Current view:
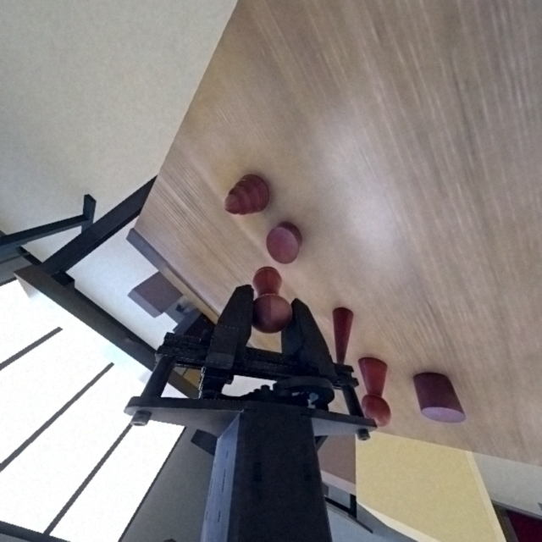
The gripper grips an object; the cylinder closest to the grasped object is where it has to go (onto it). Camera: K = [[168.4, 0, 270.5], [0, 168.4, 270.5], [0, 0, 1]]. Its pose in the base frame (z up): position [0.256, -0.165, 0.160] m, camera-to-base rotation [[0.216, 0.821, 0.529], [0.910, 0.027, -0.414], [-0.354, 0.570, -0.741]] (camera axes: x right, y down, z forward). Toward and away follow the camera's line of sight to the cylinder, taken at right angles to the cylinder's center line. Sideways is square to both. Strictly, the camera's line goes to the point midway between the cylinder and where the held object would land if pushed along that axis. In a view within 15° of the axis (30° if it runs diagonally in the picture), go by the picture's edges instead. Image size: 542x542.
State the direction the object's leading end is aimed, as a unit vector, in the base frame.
[0.05, -0.44, -0.90]
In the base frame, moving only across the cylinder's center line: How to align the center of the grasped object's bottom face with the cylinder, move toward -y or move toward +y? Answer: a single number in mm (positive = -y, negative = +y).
-4
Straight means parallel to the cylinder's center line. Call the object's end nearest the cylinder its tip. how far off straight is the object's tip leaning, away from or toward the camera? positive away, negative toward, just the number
+20°
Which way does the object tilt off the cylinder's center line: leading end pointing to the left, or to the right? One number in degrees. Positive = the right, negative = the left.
-18
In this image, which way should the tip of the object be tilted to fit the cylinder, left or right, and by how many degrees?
Right, 18 degrees
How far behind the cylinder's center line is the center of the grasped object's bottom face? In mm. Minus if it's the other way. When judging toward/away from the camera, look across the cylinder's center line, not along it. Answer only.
11
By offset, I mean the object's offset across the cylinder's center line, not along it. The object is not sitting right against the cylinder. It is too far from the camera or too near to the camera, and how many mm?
Too far from the camera, by 11 mm.
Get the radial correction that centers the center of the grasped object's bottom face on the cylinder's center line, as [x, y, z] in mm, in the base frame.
[-11.1, 4.1, 0.0]
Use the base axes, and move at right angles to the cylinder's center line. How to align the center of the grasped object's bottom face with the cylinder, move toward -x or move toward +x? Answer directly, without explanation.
-x
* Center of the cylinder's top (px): [281, 247]
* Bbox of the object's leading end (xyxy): [253, 265, 280, 288]
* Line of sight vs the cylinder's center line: 33 degrees
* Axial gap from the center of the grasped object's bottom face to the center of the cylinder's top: 36 mm
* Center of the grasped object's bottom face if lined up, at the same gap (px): [268, 267]
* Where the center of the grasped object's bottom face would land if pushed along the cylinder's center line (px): [279, 256]
